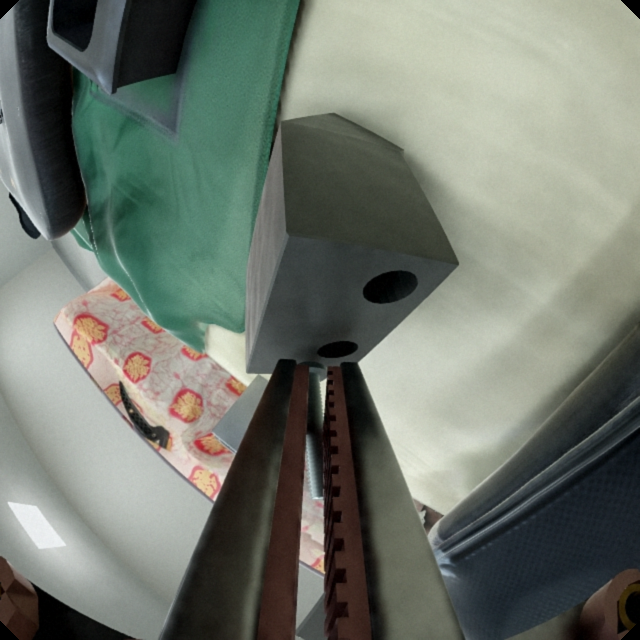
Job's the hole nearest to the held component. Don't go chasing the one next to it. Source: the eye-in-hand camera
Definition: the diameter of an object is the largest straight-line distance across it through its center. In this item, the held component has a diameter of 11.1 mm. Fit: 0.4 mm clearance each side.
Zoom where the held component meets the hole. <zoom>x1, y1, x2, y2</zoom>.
<zoom>170, 290, 410, 530</zoom>
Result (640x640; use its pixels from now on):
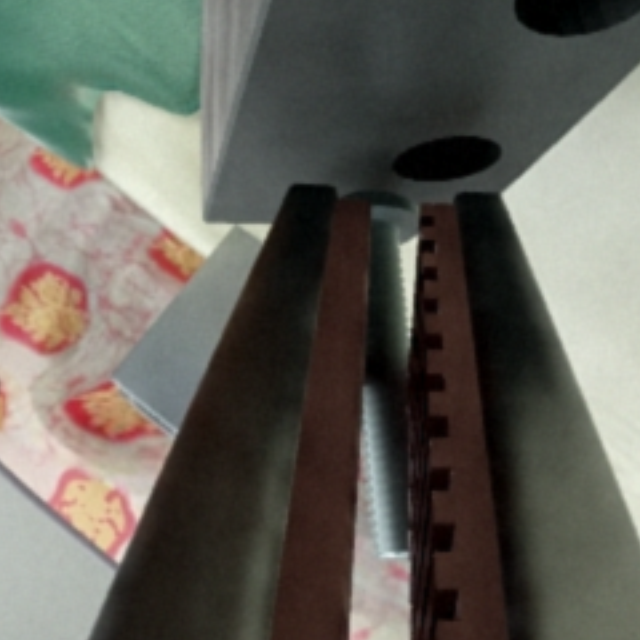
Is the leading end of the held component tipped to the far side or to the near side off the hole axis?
far side
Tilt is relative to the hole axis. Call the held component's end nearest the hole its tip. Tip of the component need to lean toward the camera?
Yes
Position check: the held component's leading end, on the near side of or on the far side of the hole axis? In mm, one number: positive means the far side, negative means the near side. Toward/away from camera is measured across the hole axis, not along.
1.7
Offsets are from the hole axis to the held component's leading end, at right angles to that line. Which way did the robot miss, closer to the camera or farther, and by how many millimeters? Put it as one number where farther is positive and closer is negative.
+1.7 mm
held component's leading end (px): (367, 202)
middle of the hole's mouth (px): (447, 160)
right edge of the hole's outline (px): (502, 152)
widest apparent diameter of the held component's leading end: 91 px
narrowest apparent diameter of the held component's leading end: 42 px
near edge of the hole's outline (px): (447, 137)
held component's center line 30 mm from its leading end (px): (396, 479)
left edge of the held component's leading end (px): (322, 208)
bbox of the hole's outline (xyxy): [393, 136, 501, 181]
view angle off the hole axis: 67°
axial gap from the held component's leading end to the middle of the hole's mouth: 3.0 mm
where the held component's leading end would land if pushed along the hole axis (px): (365, 177)
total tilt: 7°
